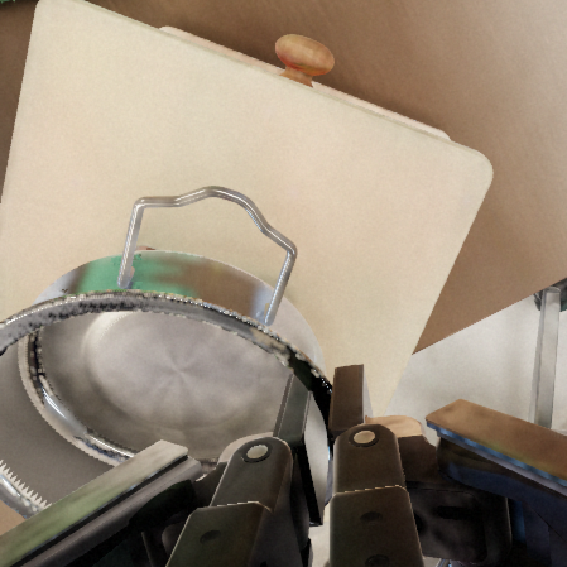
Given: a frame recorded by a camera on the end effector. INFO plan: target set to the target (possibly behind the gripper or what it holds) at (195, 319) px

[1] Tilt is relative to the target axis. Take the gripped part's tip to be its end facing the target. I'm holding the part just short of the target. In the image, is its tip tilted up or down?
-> Up
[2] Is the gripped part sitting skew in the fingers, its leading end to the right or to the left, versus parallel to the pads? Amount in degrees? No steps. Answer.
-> 0°
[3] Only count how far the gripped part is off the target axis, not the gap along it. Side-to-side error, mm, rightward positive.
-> 4.3 mm
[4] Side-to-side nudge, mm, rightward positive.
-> -4.3 mm
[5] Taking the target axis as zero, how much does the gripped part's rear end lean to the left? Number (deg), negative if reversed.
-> -6
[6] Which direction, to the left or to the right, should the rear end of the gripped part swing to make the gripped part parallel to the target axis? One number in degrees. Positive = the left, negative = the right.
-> 6
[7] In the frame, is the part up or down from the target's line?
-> It's down from the line in the frame.
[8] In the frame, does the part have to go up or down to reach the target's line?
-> It has to go up in the frame.
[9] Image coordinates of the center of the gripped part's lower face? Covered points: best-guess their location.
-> (178, 369)
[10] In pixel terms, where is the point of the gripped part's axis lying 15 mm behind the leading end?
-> (168, 406)
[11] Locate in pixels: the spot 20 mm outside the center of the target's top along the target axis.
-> (177, 343)
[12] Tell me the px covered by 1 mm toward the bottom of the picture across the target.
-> 2.7
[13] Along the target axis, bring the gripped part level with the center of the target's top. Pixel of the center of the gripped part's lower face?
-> (207, 327)
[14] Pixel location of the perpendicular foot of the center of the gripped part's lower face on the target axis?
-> (163, 360)
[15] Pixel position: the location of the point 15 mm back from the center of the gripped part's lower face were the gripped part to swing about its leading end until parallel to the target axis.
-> (161, 394)
